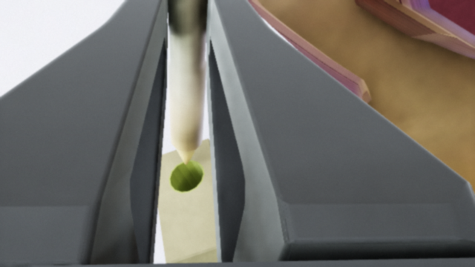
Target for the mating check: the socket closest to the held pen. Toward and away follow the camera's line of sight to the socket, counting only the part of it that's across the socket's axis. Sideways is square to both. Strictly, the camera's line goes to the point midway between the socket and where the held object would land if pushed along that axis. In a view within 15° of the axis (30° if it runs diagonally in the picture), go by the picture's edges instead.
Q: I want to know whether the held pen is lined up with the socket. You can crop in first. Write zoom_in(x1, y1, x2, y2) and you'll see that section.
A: zoom_in(110, 110, 240, 240)
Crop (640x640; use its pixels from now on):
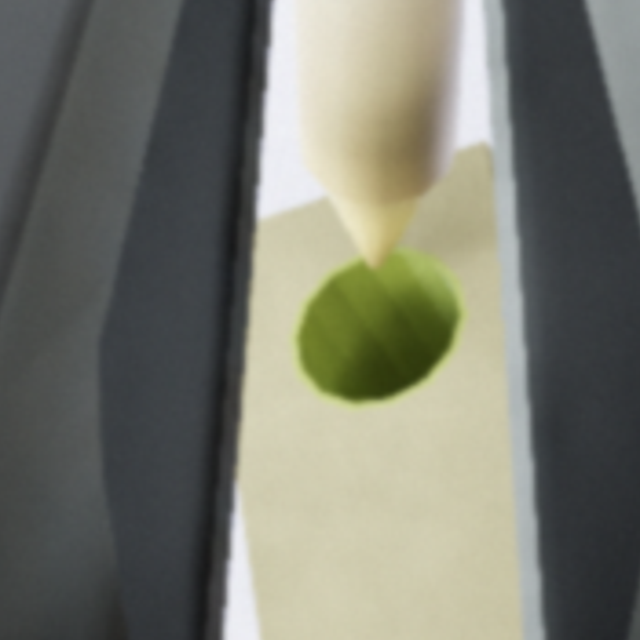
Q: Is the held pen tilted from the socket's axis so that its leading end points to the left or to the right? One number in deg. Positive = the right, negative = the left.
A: -18
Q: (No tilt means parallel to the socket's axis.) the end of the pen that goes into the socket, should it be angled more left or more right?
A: right
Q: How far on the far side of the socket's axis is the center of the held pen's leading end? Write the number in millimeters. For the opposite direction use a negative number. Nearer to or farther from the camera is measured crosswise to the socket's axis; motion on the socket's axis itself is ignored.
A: 3.6
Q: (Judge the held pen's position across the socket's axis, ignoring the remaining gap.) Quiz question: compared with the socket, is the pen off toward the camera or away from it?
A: Away from it
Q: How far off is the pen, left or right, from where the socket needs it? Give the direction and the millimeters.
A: 2.3 mm right
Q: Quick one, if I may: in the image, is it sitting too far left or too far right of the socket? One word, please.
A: right
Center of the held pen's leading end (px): (376, 261)
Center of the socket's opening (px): (377, 326)
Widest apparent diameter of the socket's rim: 173 px
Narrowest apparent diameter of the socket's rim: 135 px
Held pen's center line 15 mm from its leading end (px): (377, 123)
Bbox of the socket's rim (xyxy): [297, 254, 459, 401]
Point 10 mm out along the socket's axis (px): (321, 247)
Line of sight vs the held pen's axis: 33 degrees
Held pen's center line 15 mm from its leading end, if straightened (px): (289, 134)
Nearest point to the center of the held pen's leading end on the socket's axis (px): (371, 317)
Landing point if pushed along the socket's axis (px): (382, 270)
